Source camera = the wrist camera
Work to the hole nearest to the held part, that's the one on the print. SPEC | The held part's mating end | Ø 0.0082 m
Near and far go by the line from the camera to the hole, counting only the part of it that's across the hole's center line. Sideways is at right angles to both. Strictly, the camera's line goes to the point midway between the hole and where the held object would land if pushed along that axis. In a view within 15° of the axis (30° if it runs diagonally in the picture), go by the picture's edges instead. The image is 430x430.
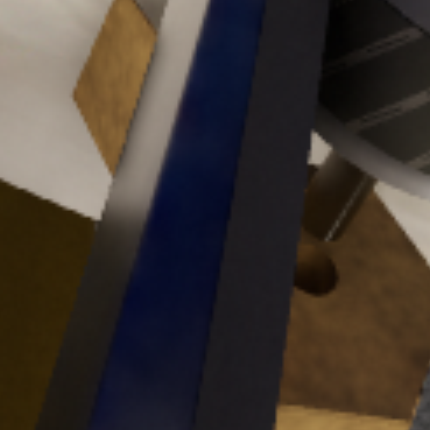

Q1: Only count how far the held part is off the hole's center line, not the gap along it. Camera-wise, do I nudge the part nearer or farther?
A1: nearer
